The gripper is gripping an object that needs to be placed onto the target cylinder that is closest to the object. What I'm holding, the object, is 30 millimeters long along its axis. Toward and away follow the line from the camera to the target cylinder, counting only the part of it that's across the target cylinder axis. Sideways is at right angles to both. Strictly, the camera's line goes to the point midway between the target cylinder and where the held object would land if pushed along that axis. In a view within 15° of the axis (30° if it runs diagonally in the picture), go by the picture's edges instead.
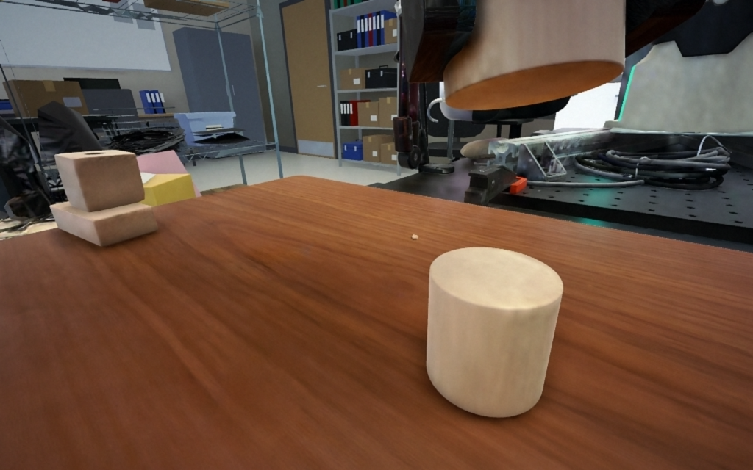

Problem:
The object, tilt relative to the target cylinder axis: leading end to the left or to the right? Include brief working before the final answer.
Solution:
Leading end at (526, 91)
10 mm back along its center line: (524, 32)
If it were straight, that would be at (534, 27)
The difference has a component of 9.2 px to the left
At about 6.34 px/mm, that's 9.2 / 6.34 = 1.5 mm
Its top leans asin(1.5 / 10) = 9° that way, so its leading end points to the right
So: right
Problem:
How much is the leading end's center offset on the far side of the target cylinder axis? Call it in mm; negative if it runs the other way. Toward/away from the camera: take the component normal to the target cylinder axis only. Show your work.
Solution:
Leading end at (526, 91), target cylinder at (492, 271)
Gap along the axis ≈ 38.2 mm
Pushed straight on, it lands at (502, 277)
Its miss has a component of 4.5 px nearer to the camera
Scale that way ≈ 2.04 px/mm
Offset = 4.5 / 2.04 = 2.2 mm
So: -2.2
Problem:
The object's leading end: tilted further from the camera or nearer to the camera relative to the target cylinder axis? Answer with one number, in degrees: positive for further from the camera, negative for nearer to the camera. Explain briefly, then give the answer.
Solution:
If it were straight, the object would be seen about 91° from end-on
It's seen about 102° from end-on
Its top leans 102 - 91 = 11° further from the camera, so its leading end points nearer to the camera
So: -11
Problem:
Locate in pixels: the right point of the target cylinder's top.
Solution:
(564, 282)
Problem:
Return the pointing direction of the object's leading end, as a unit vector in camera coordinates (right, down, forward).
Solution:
[0.09, 0.99, 0.14]
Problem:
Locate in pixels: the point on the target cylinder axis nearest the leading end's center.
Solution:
(513, 92)
